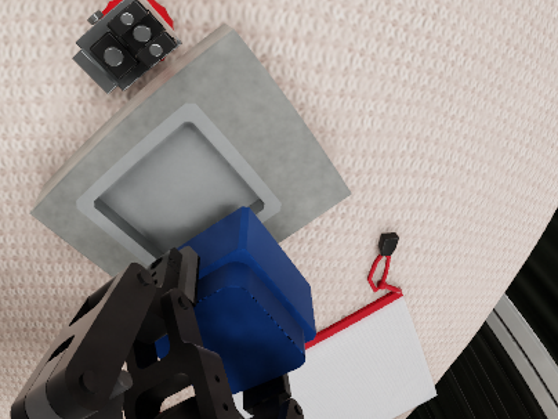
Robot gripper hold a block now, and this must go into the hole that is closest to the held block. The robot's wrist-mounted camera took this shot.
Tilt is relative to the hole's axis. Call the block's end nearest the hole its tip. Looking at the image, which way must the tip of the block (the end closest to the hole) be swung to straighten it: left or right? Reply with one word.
left

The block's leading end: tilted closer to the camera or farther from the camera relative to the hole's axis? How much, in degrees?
Farther, 4.7°

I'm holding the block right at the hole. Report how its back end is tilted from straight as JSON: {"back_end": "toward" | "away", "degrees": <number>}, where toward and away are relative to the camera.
{"back_end": "toward", "degrees": 4.7}

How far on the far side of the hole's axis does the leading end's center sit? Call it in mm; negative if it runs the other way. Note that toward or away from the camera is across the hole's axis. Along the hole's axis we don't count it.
+37.0

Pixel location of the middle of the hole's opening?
(180, 204)

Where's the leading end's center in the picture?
(232, 276)

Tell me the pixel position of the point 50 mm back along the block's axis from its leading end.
(223, 347)

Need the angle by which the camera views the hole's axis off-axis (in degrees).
29.8°

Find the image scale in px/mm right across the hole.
2.0

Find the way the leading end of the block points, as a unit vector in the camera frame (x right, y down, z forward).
[0.08, -0.62, 0.78]

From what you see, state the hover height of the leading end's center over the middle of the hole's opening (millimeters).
16.6 mm

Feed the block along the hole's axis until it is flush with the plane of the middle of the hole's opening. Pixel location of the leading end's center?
(227, 256)

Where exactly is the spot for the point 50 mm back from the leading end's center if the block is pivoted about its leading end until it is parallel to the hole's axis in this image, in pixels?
(248, 351)

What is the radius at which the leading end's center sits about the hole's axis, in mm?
42.0 mm
